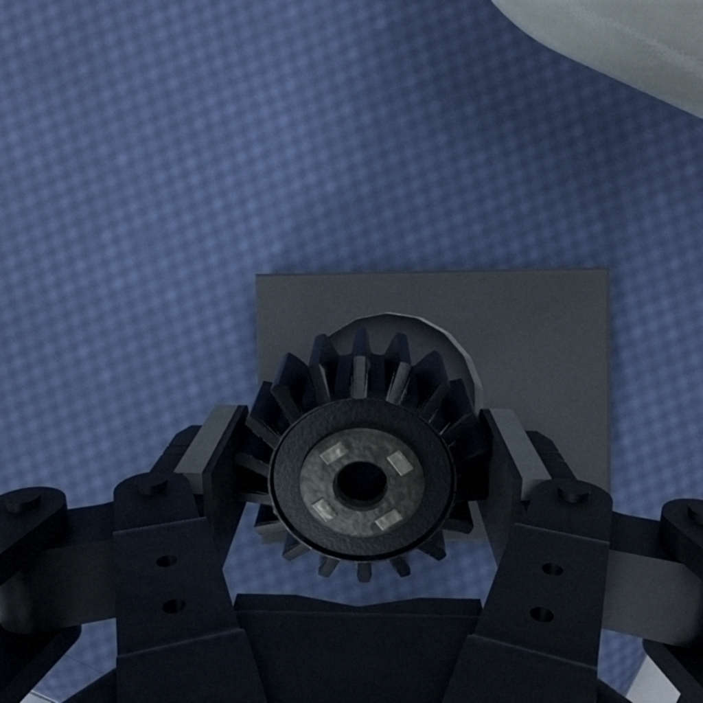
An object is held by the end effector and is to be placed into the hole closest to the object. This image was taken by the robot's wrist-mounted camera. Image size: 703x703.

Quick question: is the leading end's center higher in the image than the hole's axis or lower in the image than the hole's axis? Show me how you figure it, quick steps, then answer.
Leading end at [363, 434], hole at [390, 406]
Gap along the axis ≈ 37.1 mm
Pushed straight in, it lands at [362, 413]
Its miss has a component of 6.9 px down in the image
Scale that way ≈ 3.52 px/mm
Offset = 6.9 / 3.52 = 2.0 mm
=> Lower
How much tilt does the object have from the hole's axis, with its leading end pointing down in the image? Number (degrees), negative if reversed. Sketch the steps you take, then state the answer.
Leading end at [363, 434]
20 mm back along its center line: [362, 479]
If it were straight, that would be at [364, 450]
The difference has a component of 30.1 px down in the image
At about 4.95 px/mm, that's 30.1 / 4.95 = 6.1 mm
Its tail end leans asin(6.1 / 20) = 18° that way, so its leading end points up in the image
=> -18
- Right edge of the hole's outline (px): [484, 406]
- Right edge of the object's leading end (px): [477, 435]
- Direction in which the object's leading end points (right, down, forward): [0.03, -0.34, 0.94]
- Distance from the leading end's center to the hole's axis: 8.2 mm
